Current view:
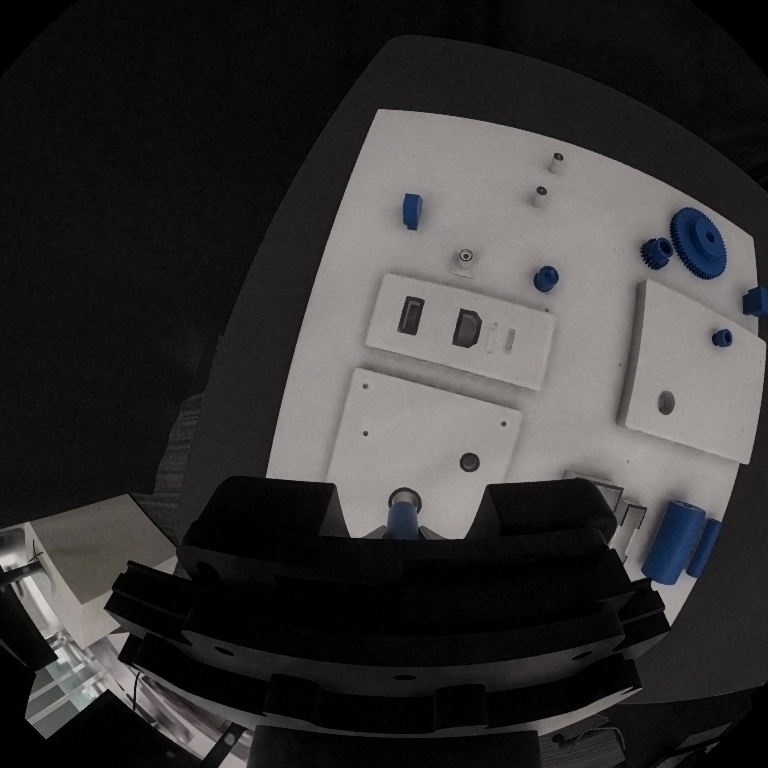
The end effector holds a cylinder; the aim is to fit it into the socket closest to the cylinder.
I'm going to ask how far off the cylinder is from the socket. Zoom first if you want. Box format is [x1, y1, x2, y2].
[350, 460, 450, 560]
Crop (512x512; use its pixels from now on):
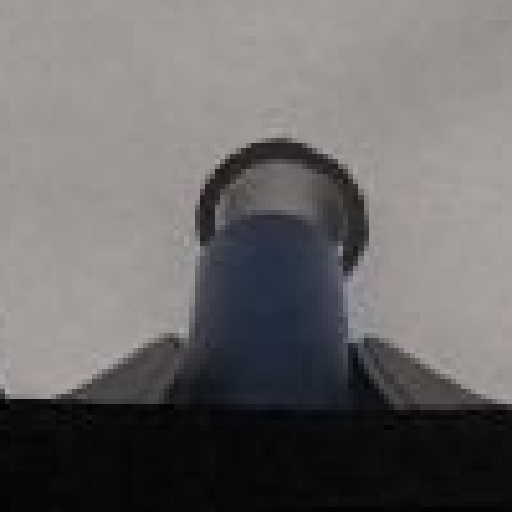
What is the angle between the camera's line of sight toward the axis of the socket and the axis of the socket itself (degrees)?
20
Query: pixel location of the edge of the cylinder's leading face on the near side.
(292, 212)
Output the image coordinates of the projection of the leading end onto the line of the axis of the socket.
(252, 305)
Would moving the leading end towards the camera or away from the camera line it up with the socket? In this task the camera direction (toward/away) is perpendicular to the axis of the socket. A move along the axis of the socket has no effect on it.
Away
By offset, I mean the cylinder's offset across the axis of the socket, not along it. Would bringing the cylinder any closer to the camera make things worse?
Yes
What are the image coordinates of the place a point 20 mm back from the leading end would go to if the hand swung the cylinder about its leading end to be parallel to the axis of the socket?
(244, 345)
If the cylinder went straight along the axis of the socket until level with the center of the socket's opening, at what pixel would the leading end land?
(296, 198)
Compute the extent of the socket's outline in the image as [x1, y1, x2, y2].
[214, 160, 349, 286]
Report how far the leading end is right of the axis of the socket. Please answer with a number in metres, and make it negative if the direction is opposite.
0.0007
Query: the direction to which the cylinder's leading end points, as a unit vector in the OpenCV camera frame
[0.05, 0.01, 1.00]
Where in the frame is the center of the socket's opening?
(281, 224)
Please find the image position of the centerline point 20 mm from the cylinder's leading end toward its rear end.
(269, 350)
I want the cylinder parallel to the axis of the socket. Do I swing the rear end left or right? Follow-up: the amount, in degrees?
7° left
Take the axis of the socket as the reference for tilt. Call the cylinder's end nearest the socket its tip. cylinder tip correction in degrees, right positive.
7
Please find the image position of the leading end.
(269, 277)
